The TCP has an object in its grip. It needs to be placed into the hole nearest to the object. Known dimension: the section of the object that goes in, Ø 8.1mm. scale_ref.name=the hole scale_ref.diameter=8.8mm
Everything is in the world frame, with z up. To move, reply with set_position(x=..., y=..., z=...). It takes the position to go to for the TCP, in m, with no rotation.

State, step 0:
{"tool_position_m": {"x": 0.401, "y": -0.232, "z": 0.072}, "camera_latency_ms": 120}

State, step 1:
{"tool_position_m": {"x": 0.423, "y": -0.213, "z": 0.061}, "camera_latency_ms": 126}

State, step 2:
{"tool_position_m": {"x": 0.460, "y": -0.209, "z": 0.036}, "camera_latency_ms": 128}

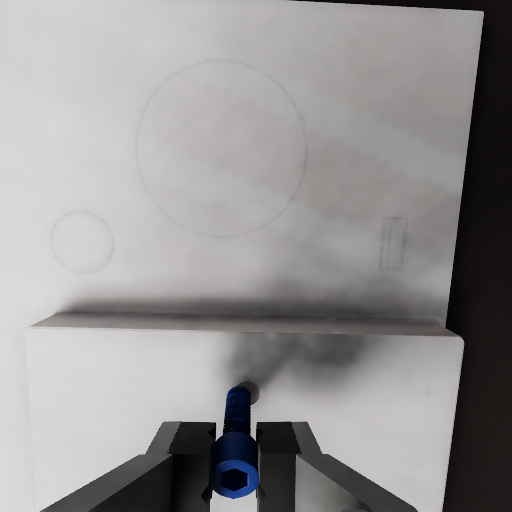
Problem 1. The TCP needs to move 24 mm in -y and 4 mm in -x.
set_position(x=0.456, y=-0.233, z=0.036)

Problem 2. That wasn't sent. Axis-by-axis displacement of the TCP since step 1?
{"x": 0.037, "y": 0.004, "z": -0.025}
